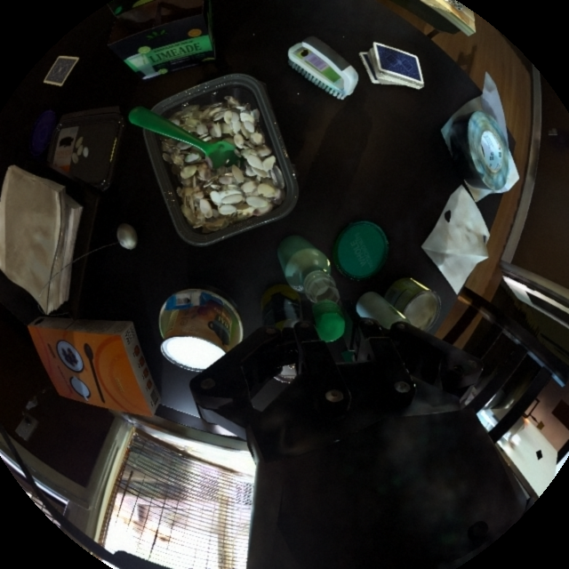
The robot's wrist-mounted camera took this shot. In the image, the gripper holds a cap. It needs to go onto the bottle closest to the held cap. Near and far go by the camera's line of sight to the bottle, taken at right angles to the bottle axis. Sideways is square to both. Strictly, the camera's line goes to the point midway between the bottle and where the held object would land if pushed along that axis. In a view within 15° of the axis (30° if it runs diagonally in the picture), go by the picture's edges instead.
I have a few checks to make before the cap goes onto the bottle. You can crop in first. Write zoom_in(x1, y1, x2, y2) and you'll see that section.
zoom_in(260, 240, 360, 340)
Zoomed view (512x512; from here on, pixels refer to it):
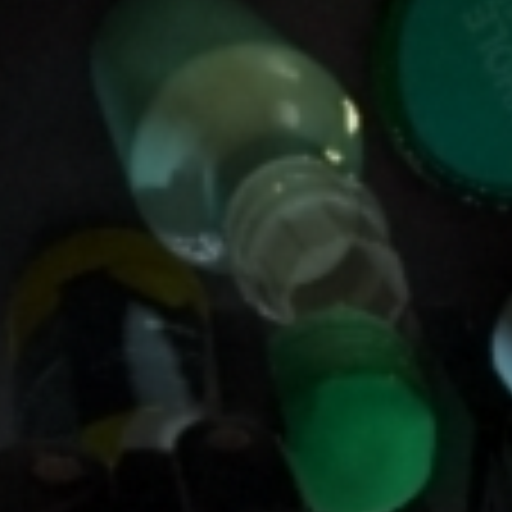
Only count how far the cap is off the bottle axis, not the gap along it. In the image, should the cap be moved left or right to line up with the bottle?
Right
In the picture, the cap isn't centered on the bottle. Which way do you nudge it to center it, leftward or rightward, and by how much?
Rightward, 8.3 mm
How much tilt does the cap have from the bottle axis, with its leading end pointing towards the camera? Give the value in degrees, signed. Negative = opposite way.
-6
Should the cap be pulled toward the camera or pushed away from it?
pulled
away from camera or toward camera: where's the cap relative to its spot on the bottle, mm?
away from camera, 8.5 mm
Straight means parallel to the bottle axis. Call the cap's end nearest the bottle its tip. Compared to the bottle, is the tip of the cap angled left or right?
Right.
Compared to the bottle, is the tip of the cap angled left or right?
Right.
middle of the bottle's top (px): [345, 298]
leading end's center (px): [333, 384]
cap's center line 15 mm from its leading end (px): [348, 432]
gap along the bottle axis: 4.7 mm
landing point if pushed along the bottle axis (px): [325, 369]
